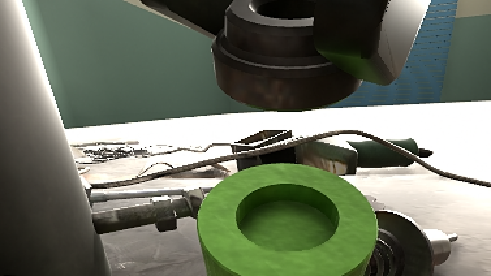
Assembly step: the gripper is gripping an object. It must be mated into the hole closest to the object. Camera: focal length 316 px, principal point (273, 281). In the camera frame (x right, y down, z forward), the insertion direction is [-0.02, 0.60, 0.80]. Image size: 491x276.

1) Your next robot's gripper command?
Swing the object's tail end 3° away from the viewer, pivoting on its leading end. Move the object 2 mm to the right and 1 mm toward the viewer. Then slide it straight in.
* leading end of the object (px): (289, 77)
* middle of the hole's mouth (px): (287, 214)
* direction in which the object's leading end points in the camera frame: [0.01, 0.56, 0.83]
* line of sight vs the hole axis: 49°
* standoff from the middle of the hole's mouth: 31 mm
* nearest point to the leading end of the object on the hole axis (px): (297, 79)
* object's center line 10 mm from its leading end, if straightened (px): (293, 4)
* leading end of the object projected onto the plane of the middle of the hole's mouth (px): (281, 212)
